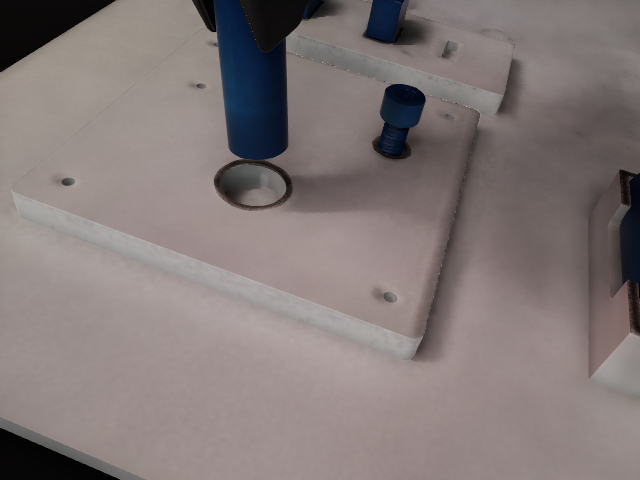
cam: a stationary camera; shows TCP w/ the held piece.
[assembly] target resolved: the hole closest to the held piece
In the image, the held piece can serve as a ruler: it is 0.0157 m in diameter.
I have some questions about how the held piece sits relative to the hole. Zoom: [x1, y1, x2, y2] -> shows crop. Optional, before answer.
[80, 0, 410, 330]
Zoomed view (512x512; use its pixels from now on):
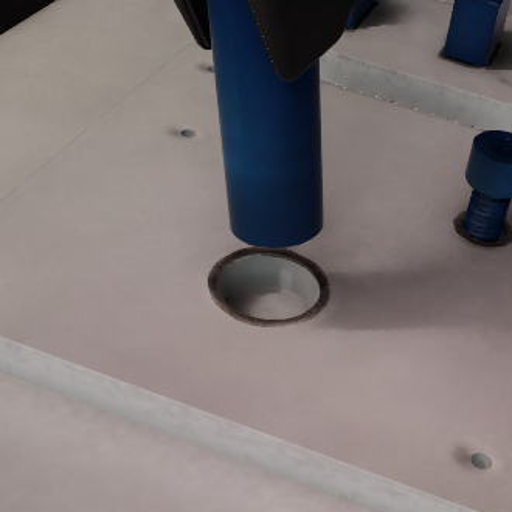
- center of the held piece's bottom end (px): [277, 225]
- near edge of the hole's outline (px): [266, 319]
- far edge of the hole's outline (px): [272, 253]
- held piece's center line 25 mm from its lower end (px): [267, 80]
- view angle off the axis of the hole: 50°
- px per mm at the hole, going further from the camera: 3.6
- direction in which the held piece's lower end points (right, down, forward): [-0.01, 0.77, 0.63]
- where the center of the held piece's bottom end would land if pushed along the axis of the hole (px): [270, 296]

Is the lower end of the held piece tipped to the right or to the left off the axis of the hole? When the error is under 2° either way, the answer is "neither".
right

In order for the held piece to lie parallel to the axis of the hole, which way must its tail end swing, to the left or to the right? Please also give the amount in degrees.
right, 8°

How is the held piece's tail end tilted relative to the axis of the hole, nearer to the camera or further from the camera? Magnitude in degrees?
further, 6°

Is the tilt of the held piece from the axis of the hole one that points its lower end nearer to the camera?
yes

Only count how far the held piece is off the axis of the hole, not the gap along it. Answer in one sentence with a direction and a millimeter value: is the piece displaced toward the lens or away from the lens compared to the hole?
It is displaced 3.1 mm toward the lens.

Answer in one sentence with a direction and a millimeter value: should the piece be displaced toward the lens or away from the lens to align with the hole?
It should be displaced 3.1 mm away from the lens.
